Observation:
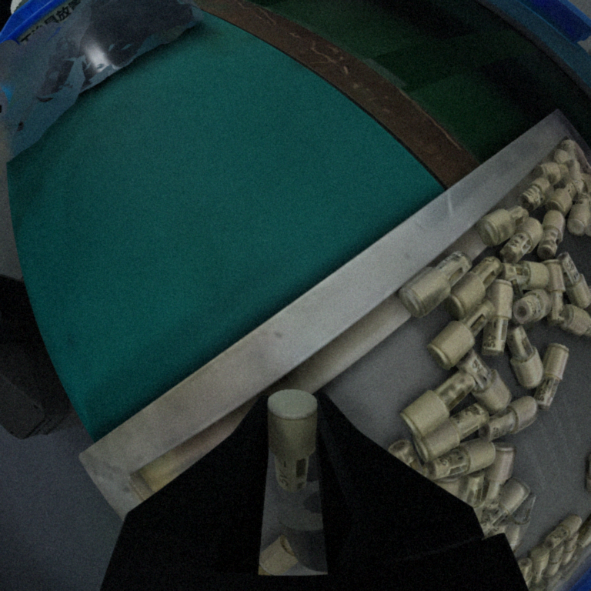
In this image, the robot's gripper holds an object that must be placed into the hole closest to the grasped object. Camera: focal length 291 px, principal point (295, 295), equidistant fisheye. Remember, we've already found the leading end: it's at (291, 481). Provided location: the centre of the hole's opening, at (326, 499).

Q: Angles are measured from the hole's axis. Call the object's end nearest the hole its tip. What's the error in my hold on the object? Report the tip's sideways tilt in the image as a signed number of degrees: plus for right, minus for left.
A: -15°
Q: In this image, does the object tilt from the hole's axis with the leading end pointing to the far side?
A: Yes
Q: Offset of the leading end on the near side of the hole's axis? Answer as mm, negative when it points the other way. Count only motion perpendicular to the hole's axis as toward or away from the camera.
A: -3
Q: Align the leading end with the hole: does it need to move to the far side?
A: No
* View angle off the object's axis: 42 degrees
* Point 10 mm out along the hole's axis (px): (319, 482)
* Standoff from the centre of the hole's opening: 14 mm
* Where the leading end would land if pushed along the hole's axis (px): (300, 505)
